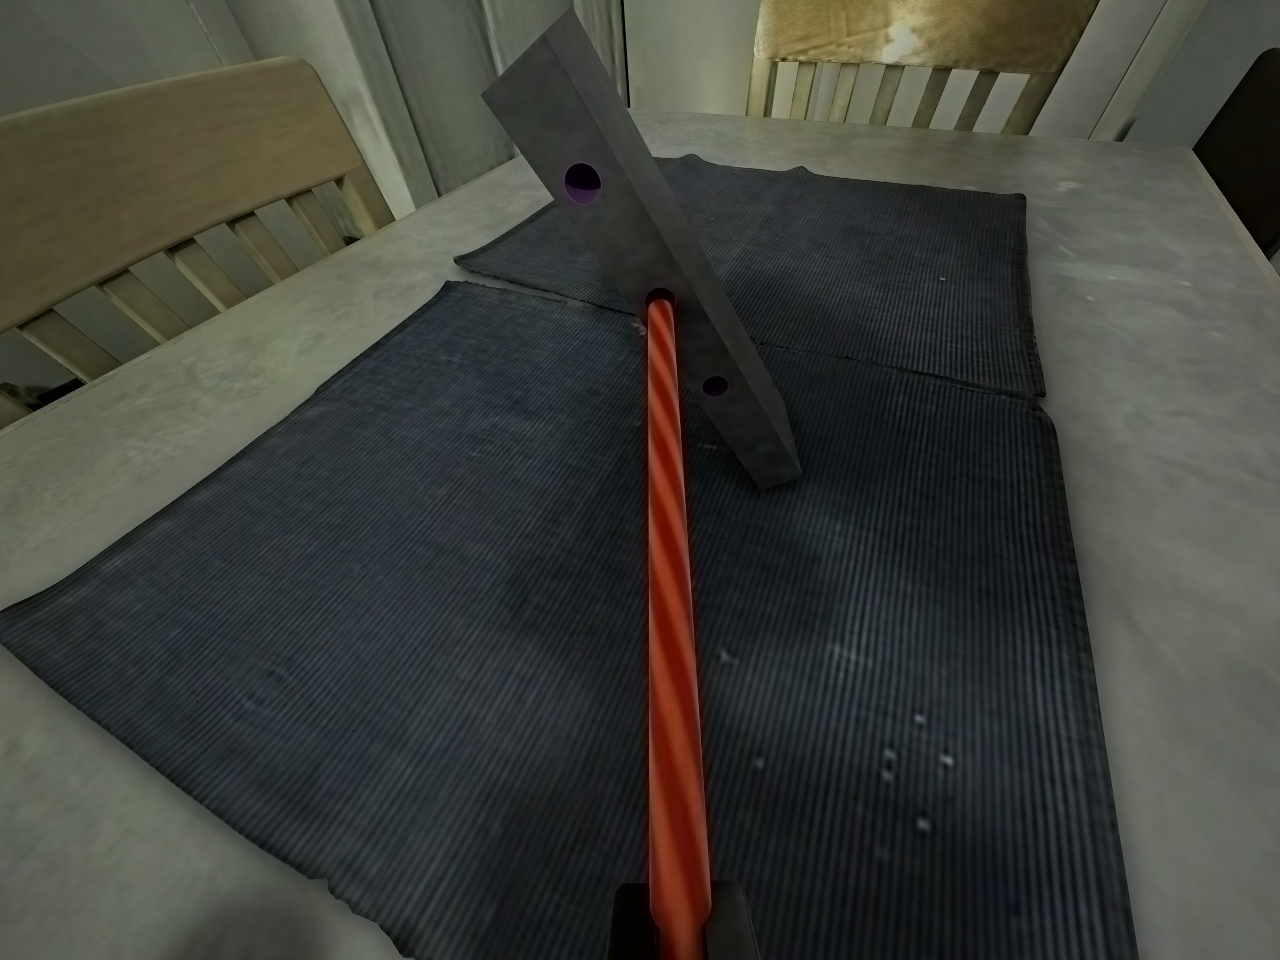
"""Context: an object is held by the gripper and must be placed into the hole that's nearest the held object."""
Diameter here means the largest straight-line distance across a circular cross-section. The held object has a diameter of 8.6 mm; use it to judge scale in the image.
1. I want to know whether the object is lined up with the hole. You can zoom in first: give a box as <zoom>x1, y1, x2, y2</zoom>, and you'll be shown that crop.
<zoom>610, 250, 710, 350</zoom>
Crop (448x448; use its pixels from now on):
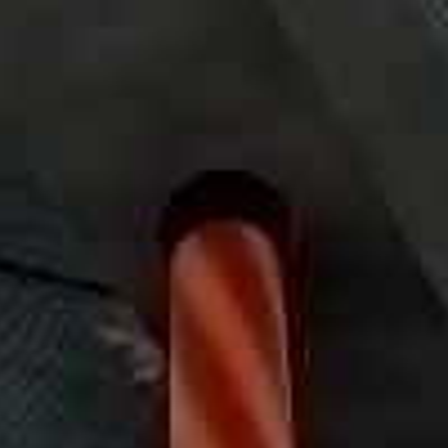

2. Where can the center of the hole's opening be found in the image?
(224, 234)

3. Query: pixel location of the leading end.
(226, 267)

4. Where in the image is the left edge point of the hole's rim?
(157, 234)

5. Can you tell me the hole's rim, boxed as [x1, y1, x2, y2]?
[157, 169, 292, 295]

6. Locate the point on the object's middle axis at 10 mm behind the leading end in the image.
(228, 338)

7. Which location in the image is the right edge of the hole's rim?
(292, 233)

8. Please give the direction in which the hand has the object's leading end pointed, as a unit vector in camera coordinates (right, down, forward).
[0.01, -0.76, 0.64]

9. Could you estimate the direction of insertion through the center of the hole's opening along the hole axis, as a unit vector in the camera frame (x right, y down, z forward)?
[0.03, -0.77, 0.64]

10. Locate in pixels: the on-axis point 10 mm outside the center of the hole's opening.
(224, 303)

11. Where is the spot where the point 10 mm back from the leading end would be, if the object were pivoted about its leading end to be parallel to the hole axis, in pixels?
(225, 338)

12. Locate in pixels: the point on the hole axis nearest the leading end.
(224, 242)

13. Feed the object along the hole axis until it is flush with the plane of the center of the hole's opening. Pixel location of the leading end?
(226, 259)

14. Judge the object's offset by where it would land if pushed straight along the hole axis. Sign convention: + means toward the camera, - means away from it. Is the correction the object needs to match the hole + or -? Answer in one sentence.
The correction is +.

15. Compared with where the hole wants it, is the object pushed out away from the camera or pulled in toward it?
Pushed out
